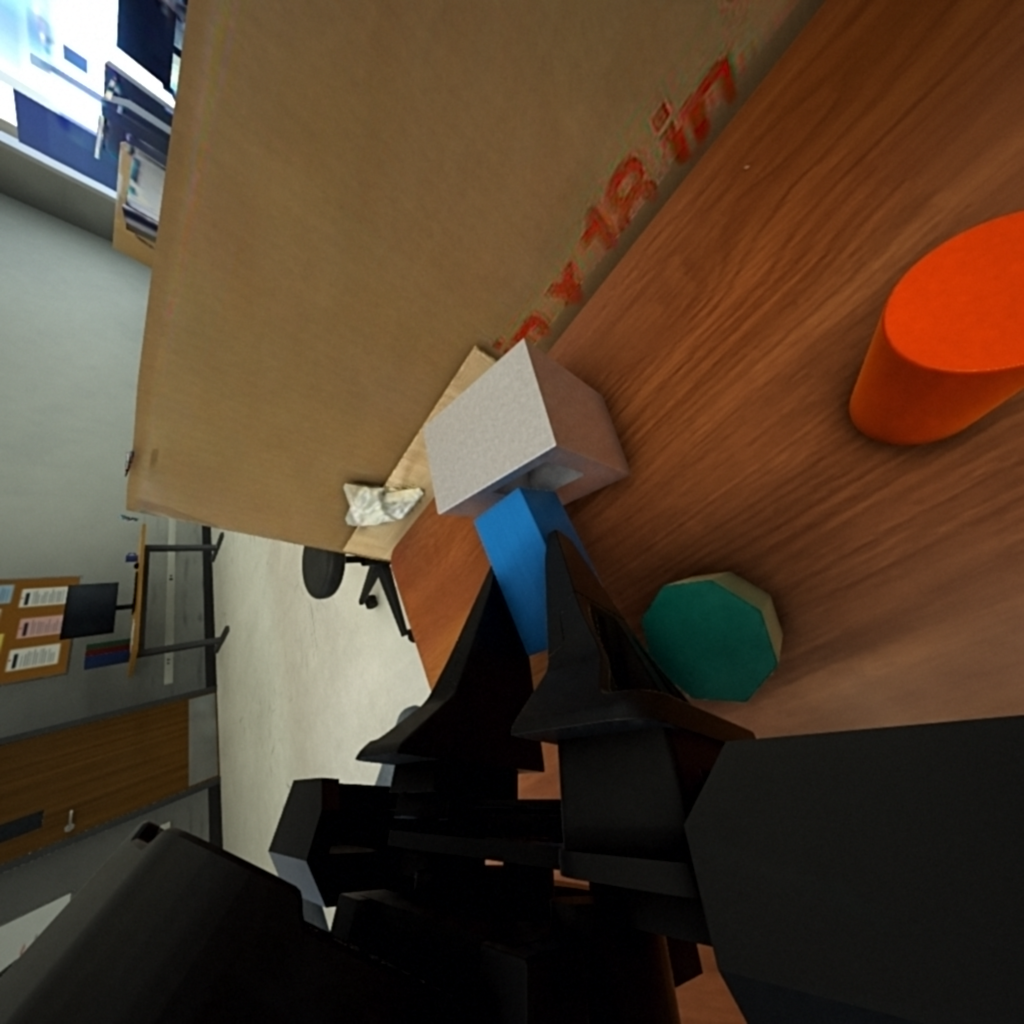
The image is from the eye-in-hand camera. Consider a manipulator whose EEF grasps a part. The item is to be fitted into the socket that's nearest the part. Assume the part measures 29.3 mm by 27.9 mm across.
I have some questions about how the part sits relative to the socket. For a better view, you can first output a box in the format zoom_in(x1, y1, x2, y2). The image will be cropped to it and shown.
zoom_in(390, 400, 610, 620)
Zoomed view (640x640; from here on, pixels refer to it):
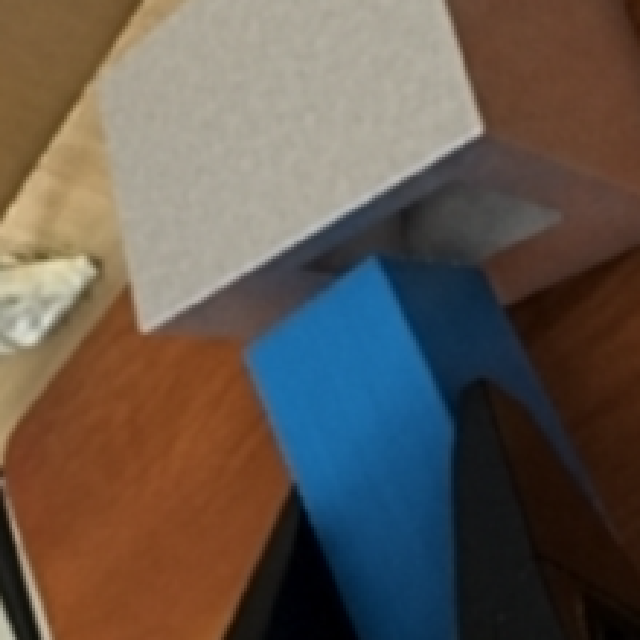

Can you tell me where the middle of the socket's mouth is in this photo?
(436, 241)

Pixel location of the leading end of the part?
(364, 305)

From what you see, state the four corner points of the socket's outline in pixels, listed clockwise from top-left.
(295, 268), (454, 178), (570, 215), (422, 289)

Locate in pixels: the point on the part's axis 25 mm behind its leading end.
(431, 454)

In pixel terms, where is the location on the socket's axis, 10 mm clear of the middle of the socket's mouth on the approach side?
(453, 303)

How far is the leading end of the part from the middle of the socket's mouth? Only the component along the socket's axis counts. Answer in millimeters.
5.0 mm

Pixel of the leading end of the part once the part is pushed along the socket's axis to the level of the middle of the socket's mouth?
(357, 276)

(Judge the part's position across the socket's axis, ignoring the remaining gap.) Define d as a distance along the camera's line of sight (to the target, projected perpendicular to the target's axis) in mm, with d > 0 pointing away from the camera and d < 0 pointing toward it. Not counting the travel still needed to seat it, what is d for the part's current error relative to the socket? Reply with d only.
5.8

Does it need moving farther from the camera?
No.

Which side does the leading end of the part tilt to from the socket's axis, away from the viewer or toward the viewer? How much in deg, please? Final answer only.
Away, 1°

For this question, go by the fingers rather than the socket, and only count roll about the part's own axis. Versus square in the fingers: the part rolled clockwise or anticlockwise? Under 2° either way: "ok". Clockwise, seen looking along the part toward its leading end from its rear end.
ok

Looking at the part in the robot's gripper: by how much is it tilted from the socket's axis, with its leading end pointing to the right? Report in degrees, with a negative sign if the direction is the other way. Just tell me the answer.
-10

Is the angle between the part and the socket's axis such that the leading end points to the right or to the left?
Left

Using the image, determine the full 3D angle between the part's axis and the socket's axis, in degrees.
10°
